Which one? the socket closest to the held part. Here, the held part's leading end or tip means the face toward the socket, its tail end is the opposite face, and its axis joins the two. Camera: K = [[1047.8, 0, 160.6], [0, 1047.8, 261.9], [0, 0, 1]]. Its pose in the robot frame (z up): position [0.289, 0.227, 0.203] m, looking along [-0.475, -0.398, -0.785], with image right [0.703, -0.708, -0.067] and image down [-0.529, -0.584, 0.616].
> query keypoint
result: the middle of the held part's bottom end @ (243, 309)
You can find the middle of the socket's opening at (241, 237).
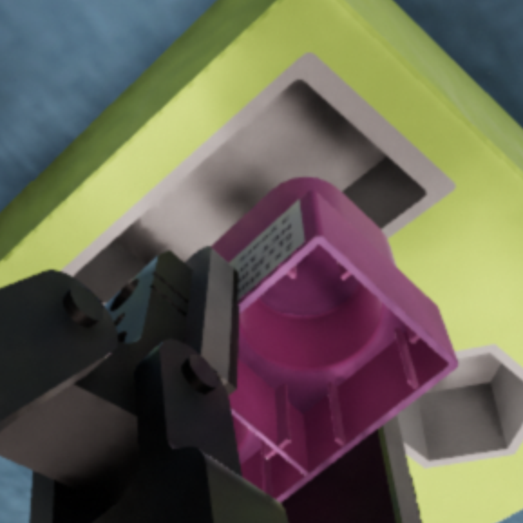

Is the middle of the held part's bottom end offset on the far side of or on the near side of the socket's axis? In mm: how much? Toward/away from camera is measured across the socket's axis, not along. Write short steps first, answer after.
Leading end at (243, 309), socket at (241, 237)
Gap along the axis ≈ 22.5 mm
Pushed straight in, it lands at (244, 239)
Its miss has a component of 1.6 px to the far side
Scale that way ≈ 3.85 px/mm
Offset = 1.6 / 3.85 = 0.4 mm
=> Far side, 0.4 mm

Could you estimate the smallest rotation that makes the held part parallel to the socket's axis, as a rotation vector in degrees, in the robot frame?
[9, -9, 0]

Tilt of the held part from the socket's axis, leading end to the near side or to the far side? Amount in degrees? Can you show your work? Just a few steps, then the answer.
Leading end at (243, 309)
30 mm back along its center line: (244, 395)
If it were straight, that would be at (242, 425)
The difference has a component of 26.7 px to the near side
At about 4.19 px/mm, that's 26.7 / 4.19 = 6.4 mm
Its tail end leans asin(6.4 / 30) = 12° that way, so its leading end points to the far side
=> Far side, 12 degrees

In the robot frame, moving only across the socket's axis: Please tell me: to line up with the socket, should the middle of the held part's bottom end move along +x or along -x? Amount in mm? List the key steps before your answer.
Move right ≈ -0.5 mm, along [0.73, -0.68, 0.00]
Move to the far side ≈ -0.4 mm, along [-0.68, -0.73, 0.00]
x: -0.5 × 0.73 + -0.4 × -0.68 = -0.1 mm
=> -x, 0.1 mm

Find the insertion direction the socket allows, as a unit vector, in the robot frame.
[0.00, 0.00, -1.00]

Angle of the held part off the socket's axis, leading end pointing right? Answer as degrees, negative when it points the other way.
0

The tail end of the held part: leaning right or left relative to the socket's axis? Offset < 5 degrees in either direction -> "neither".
neither
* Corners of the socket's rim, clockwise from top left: (69, 278), (299, 76), (429, 193), (195, 367)
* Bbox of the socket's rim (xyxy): [69, 76, 429, 367]
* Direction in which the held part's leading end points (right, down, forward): [0.07, -0.43, 0.90]
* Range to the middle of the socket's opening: 21.9 cm
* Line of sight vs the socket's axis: 37 degrees
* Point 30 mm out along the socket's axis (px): (240, 334)
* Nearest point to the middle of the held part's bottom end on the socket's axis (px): (240, 308)
